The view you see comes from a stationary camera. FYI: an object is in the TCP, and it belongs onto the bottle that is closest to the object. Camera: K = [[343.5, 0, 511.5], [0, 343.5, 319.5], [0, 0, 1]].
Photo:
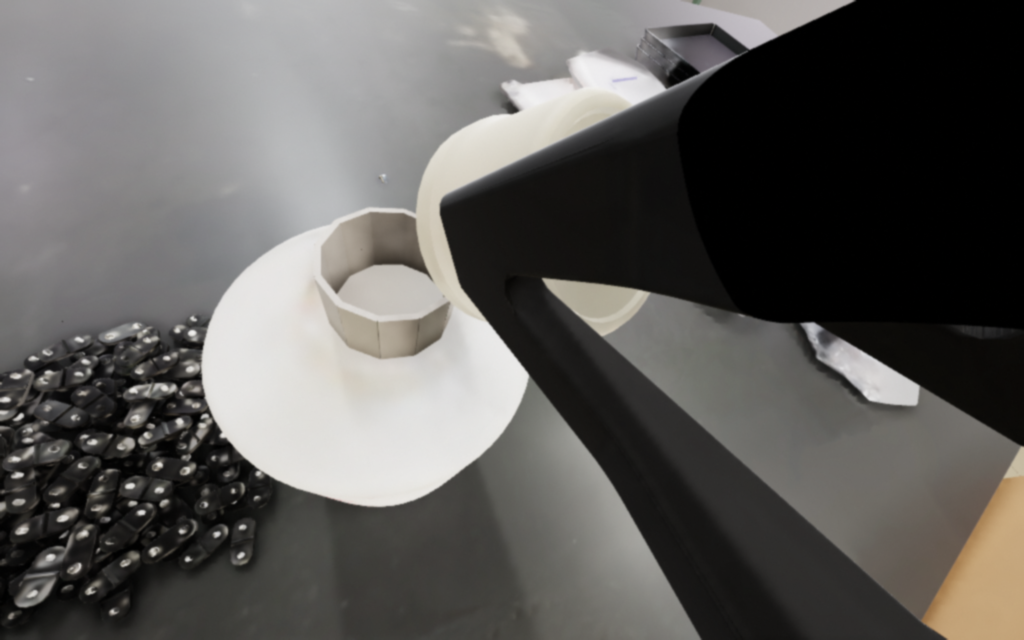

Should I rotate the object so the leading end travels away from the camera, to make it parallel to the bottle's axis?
no
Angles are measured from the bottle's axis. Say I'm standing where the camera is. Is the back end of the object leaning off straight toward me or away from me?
Toward
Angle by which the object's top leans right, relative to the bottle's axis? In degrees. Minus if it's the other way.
29
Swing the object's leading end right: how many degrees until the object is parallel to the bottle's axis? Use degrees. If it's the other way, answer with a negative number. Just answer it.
29
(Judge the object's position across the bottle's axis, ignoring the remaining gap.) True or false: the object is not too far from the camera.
False
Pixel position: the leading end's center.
(506, 229)
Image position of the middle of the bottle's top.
(392, 259)
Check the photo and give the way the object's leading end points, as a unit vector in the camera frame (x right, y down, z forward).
[-0.64, -0.17, 0.75]
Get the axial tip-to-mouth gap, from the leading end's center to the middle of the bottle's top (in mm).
15.9
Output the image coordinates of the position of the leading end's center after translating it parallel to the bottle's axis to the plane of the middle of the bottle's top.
(489, 274)
